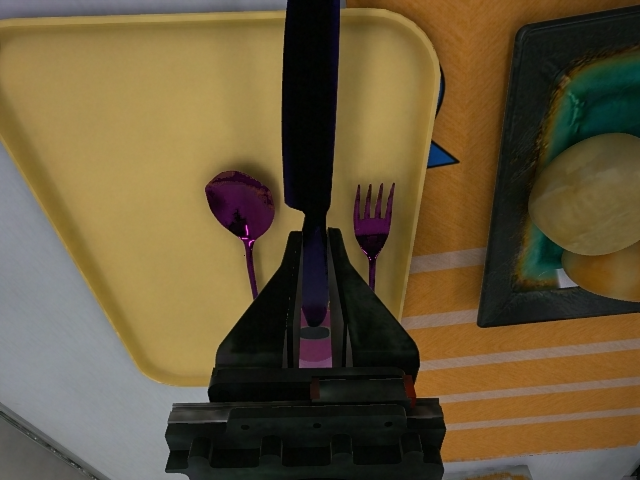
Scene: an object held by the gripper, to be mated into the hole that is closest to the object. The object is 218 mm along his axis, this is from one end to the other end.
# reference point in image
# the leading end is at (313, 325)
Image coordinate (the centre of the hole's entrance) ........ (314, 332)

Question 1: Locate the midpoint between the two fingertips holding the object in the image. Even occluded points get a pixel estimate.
(313, 252)
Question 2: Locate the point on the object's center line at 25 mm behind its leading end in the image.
(313, 306)
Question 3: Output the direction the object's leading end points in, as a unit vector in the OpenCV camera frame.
[-0.01, 0.61, 0.79]
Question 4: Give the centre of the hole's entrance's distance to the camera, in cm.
27.1 cm
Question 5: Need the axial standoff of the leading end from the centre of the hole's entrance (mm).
0.3
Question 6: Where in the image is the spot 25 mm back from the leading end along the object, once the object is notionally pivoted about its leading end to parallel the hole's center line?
(312, 307)
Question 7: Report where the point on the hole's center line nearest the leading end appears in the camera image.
(313, 332)
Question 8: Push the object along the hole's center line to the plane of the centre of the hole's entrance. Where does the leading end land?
(313, 325)
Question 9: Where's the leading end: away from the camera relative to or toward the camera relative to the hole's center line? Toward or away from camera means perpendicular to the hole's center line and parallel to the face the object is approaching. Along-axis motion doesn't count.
away
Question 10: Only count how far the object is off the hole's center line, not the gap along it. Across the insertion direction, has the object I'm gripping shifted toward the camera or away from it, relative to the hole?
It has shifted away from the camera.
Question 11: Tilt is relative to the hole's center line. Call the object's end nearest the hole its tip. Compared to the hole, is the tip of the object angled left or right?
Left.
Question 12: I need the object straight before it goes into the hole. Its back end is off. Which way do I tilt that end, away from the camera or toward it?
Toward the camera.
